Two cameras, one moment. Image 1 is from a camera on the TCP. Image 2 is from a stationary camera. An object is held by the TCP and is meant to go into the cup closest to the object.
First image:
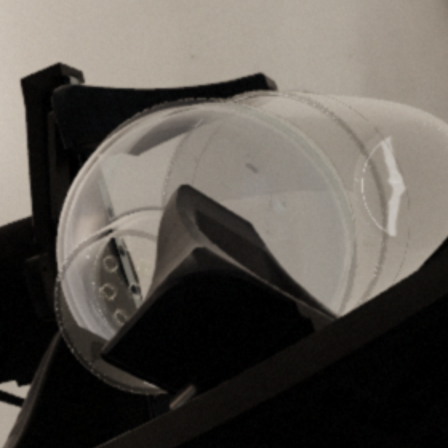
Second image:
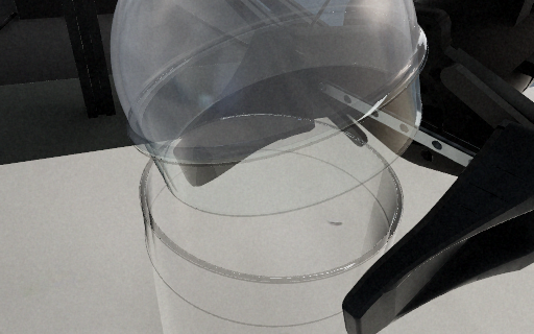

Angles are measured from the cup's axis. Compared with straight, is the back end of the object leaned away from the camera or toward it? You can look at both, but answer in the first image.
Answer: Toward the camera
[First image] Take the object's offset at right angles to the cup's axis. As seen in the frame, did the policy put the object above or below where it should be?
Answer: Below
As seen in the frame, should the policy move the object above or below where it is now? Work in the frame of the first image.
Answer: Above
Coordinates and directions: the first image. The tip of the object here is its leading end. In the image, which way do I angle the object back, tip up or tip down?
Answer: Tip down
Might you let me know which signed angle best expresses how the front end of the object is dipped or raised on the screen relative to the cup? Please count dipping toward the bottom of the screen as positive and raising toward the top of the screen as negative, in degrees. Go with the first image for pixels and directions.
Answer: -11°
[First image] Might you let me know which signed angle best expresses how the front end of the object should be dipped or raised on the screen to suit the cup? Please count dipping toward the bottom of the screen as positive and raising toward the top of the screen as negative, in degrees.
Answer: +11°
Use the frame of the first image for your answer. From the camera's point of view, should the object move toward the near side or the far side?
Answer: Toward the near side.
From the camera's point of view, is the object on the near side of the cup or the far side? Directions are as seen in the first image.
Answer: The far side.
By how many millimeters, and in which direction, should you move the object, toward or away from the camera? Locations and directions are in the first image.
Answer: 4.1 mm toward the camera
